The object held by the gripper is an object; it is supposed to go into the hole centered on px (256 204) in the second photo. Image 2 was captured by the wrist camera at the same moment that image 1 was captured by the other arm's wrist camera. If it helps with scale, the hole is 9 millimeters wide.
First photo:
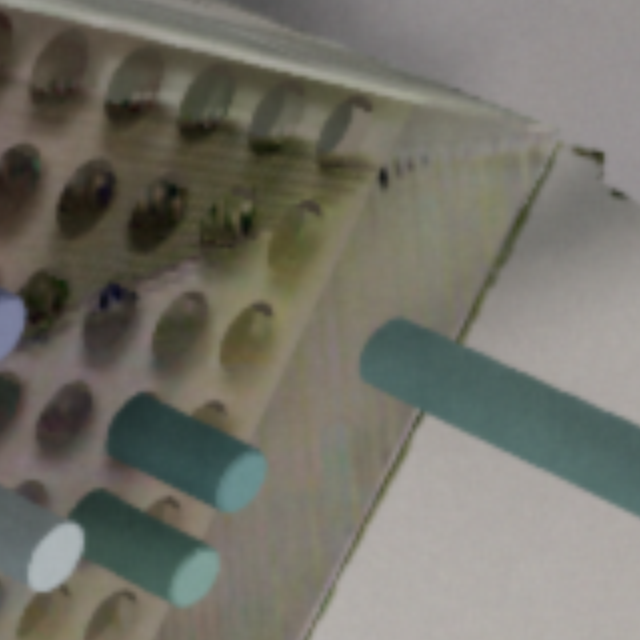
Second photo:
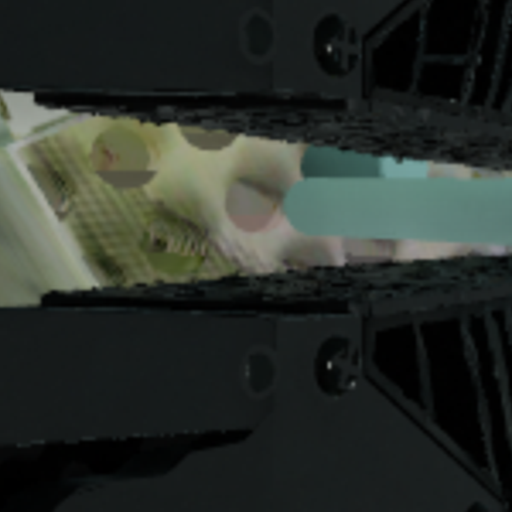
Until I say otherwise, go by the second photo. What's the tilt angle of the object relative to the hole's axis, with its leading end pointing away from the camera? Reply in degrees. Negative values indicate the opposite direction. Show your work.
If it were straight, the object would be seen about 31° from end-on
It's seen about 32° from end-on
Its rear end leans 32 - 31 = 1° away from the camera, so its leading end points toward the camera
Final answer: -1

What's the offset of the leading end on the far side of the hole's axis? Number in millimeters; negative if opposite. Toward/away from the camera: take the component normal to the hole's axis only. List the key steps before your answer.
The second photo: leading end at (310, 206), hole at (256, 204)
The first photo: leading end at (382, 349), hole at (179, 326)
Let g be the gap along the axis, d the offset away from the second photo's camera, and s the offset downward in the second photo
s ≈ 0.1 mm
In the second photo it looks 6.3 mm out along the axis: 0.49 g + 0.87 d = 6.3
In the first photo it looks 22.1 mm out along the axis: 0.8 g - 0.2 d - 0.56 s = 22.1
Solving: g = 25.9 mm, d = -7.3 mm
Final answer: -7.3
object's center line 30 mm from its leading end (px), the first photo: (583, 445)
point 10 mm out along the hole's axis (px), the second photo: (296, 205)
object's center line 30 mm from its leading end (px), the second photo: (454, 210)
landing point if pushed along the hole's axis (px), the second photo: (204, 203)
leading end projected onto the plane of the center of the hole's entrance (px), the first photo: (220, 276)

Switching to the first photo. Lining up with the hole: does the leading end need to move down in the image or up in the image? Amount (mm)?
down, 6.8 mm

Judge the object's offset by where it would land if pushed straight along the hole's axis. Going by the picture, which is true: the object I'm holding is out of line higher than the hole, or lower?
higher
